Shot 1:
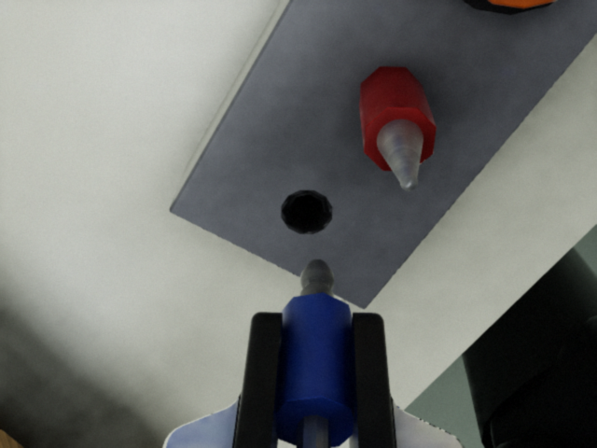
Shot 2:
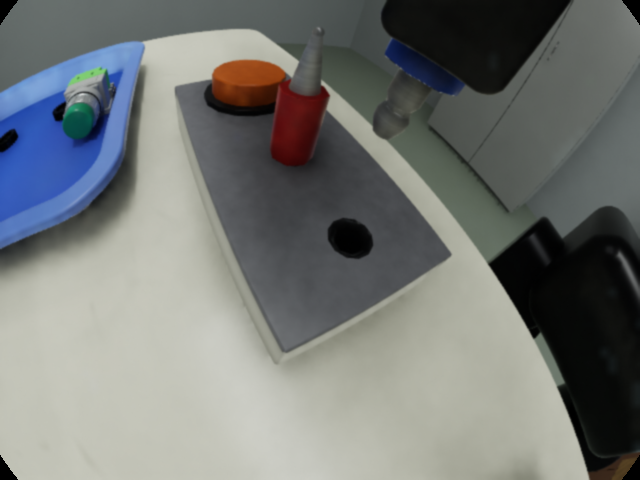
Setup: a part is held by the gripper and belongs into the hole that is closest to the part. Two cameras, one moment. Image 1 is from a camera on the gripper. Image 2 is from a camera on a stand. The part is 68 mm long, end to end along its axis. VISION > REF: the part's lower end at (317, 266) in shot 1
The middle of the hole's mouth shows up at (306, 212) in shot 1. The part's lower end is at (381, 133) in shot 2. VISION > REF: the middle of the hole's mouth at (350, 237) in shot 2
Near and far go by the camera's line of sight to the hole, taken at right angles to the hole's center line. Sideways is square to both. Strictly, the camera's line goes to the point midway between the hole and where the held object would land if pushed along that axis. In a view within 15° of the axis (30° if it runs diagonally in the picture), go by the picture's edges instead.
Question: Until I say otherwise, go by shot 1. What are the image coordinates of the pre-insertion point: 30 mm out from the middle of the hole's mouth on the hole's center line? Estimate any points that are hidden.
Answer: (303, 272)
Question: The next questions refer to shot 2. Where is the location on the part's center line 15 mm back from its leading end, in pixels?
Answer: (413, 82)
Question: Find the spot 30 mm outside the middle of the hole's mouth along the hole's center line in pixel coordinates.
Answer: (390, 167)
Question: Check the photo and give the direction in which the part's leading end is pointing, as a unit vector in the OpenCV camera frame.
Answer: [-0.31, 0.48, 0.82]
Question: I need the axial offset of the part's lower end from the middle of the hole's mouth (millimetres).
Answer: 35 mm
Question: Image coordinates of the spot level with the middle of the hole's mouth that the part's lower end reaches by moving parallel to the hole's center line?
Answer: (339, 221)
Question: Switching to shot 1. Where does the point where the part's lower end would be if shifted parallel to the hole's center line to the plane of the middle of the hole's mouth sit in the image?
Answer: (318, 195)
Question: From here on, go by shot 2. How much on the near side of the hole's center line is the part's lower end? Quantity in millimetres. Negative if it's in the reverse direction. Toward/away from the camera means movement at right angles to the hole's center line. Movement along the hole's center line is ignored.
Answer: -4
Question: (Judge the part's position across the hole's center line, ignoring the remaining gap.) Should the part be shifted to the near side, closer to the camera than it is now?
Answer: Yes
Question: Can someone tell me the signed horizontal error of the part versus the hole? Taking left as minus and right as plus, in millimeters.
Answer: -5 mm
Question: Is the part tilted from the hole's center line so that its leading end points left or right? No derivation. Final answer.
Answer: Left
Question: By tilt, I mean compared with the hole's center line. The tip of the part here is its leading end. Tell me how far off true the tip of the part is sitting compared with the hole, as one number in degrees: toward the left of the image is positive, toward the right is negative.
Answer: 6°
